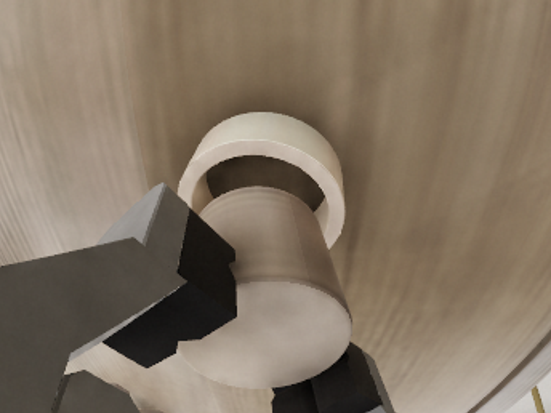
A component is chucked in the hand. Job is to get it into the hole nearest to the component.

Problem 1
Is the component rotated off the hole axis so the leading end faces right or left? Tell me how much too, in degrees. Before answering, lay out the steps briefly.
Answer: Leading end at [256, 242]
20 mm back along its center line: [261, 307]
If it were straight, that would be at [242, 316]
The difference has a component of 16.5 px right
At about 5.53 px/mm, that's 16.5 / 5.53 = 3.0 mm
Its rear end leans asin(3.0 / 20) = 9° that way, so its leading end points left
Final answer: 9° left
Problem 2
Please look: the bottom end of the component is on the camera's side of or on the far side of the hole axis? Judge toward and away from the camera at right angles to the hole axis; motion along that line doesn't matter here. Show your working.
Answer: Leading end at [256, 242], hole at [258, 215]
Gap along the axis ≈ 7.2 mm
Pushed straight in, it lands at [260, 221]
Its miss has a component of 6.0 px away from the camera
Scale that way ≈ 3.15 px/mm
Offset = 6.0 / 3.15 = 1.9 mm
Final answer: Far side
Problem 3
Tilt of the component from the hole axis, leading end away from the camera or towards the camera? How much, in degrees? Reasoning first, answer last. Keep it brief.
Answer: If it were straight, the component would be seen about 45° from end-on
It's seen about 36° from end-on
Its rear end leans 45 - 36 = 9° towards the camera, so its leading end points away from the camera
Final answer: 9° away
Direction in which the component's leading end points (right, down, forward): [-0.10, -0.38, 0.92]
